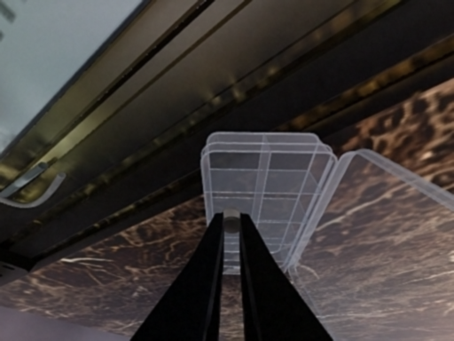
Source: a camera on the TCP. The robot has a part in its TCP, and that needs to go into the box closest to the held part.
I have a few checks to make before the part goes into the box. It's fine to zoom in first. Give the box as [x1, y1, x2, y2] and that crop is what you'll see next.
[170, 170, 290, 290]
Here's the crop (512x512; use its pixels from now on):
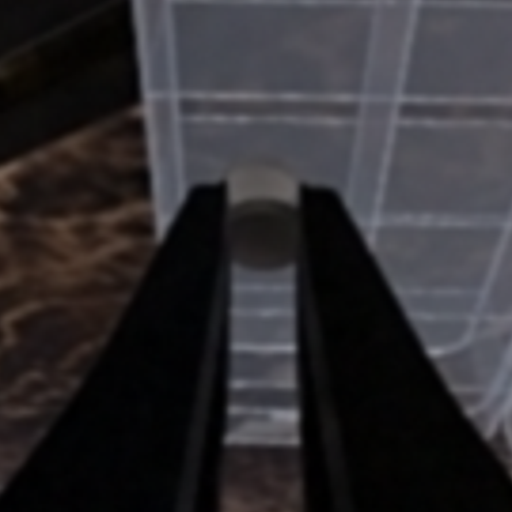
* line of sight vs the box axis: 49.6°
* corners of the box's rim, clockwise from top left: (149, 96), (393, 100), (372, 221), (161, 216)

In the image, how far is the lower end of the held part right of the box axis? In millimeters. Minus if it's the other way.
-1
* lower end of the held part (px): (263, 220)
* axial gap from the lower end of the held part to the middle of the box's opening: 3 mm

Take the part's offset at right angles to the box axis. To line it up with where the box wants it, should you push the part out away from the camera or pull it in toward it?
Pull in

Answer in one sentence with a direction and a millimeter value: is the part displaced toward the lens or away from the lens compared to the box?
It is displaced 8 mm away from the lens.
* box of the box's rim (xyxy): [149, 96, 393, 221]
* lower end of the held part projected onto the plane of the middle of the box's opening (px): (263, 202)
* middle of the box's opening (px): (268, 163)
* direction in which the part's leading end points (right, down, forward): [0.04, -0.55, 0.83]
